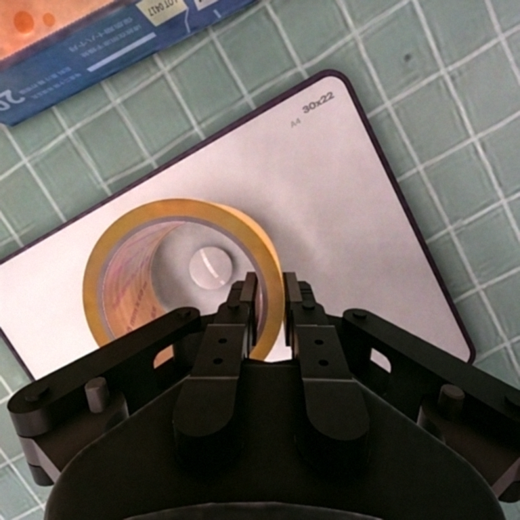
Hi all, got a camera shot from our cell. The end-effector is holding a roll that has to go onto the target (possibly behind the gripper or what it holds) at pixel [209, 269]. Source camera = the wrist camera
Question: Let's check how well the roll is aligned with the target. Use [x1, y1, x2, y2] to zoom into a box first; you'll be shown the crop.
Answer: [100, 190, 310, 400]
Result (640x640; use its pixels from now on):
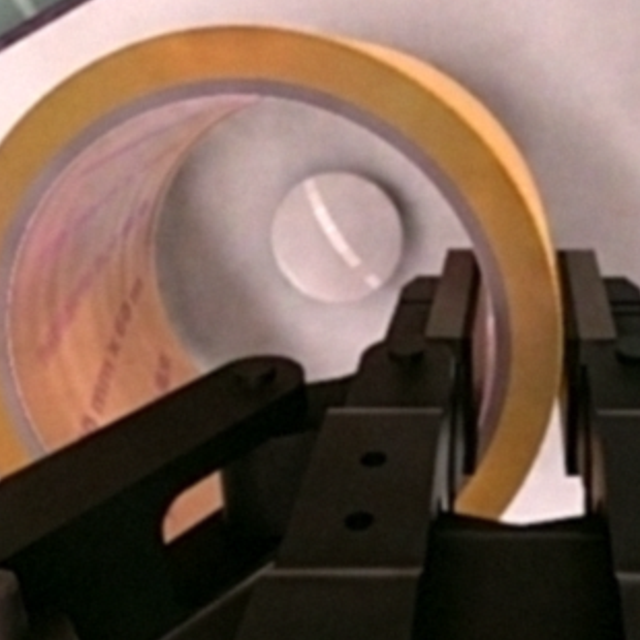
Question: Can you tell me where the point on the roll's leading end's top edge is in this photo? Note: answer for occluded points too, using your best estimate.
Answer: (320, 38)
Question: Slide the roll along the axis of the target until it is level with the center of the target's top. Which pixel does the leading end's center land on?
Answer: (329, 262)
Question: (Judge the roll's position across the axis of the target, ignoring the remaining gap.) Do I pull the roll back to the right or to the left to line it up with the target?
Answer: right
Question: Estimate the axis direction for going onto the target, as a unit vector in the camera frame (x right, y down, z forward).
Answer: [0.04, -0.15, 0.99]
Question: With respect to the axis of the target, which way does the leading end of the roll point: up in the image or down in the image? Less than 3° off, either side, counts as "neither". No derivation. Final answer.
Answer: neither
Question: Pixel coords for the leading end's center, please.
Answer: (327, 264)
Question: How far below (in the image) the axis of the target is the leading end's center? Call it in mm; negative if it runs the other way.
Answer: 5
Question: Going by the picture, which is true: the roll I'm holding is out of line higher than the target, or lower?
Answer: lower
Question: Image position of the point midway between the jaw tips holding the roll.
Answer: (520, 316)
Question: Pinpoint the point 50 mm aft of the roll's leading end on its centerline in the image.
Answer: (260, 332)
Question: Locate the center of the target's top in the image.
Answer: (333, 240)
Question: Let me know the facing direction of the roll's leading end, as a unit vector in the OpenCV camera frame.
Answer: [0.04, -0.16, 0.99]
